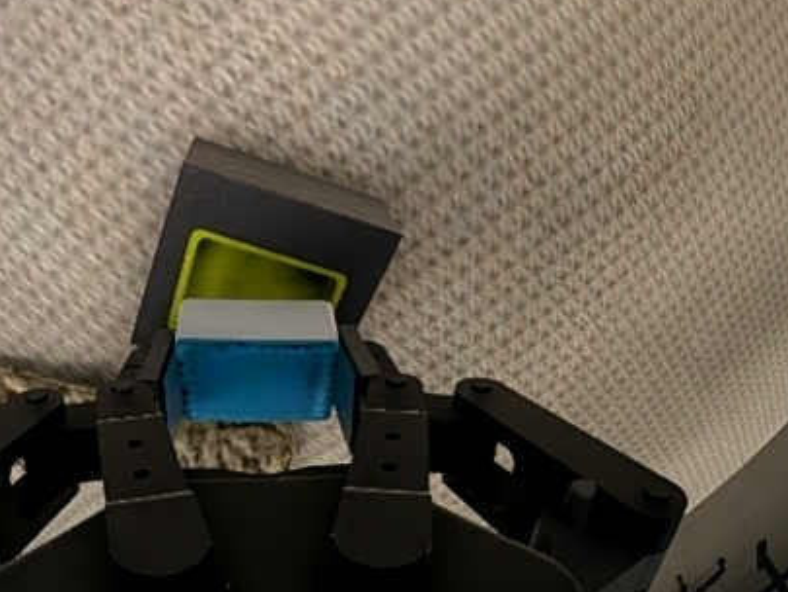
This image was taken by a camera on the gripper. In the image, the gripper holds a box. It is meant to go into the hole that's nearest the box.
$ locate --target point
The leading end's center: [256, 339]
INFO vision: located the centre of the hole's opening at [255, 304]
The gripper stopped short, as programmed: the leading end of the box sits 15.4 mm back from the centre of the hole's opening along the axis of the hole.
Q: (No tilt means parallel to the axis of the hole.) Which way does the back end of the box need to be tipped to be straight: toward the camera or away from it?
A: The back end needs to be tipped toward the camera.

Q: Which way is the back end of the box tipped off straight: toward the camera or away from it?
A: The back end is tipped away from the camera.

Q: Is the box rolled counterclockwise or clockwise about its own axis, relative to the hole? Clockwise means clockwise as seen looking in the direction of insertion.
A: Counterclockwise

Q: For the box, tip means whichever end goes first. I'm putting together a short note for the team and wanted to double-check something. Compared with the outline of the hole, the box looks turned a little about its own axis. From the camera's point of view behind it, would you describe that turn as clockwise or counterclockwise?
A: Counterclockwise

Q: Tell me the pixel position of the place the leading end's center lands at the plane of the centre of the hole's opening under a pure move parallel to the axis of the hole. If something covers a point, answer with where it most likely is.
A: [256, 313]

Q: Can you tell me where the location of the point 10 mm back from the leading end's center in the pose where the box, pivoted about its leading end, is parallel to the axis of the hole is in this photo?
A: [256, 359]

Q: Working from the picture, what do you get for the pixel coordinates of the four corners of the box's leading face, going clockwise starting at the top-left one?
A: [180, 296], [335, 298], [322, 375], [185, 374]

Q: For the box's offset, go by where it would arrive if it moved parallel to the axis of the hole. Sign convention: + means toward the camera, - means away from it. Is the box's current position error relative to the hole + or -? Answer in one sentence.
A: The error is -.

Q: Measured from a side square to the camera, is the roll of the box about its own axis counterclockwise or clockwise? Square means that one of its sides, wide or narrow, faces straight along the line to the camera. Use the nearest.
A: Clockwise

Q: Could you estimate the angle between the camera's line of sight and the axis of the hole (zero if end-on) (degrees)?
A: 31

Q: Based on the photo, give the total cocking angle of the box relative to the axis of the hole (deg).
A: 8
